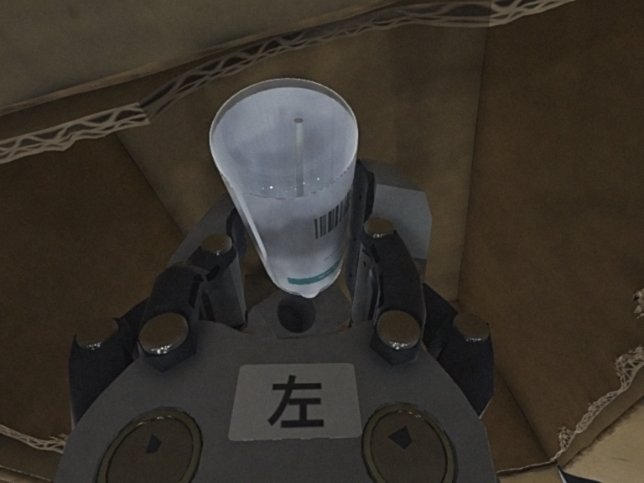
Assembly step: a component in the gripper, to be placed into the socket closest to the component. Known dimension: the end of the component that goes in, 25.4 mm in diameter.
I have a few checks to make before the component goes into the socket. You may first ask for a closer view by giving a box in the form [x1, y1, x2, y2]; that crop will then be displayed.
[270, 220, 450, 400]
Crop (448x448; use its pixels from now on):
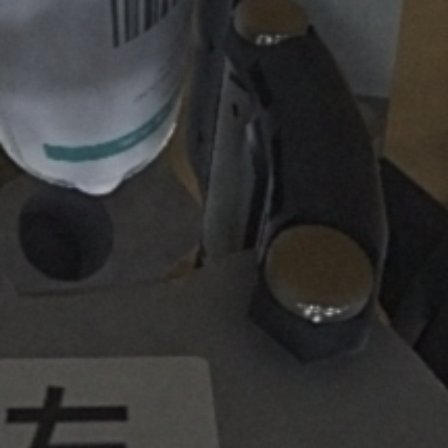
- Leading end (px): x=96, y=168
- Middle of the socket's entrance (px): x=66, y=230
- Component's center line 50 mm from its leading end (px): x=85, y=94
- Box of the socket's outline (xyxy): [17, 182, 113, 281]
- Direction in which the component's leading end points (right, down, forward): [0.01, 0.43, 0.90]
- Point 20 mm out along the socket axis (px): x=91, y=208
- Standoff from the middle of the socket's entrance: 15 mm
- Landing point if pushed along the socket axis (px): x=78, y=186
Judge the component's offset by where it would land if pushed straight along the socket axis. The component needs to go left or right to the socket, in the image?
Left
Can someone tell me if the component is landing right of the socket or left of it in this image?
It's landing right of it.
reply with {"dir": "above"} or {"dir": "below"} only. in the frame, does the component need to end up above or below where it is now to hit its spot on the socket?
{"dir": "below"}
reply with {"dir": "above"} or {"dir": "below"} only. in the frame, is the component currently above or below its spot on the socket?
{"dir": "above"}
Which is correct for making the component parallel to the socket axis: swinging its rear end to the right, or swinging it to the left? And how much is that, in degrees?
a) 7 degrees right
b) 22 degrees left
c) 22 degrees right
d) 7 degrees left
c
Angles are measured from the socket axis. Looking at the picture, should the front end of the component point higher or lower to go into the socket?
lower
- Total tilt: 23 degrees
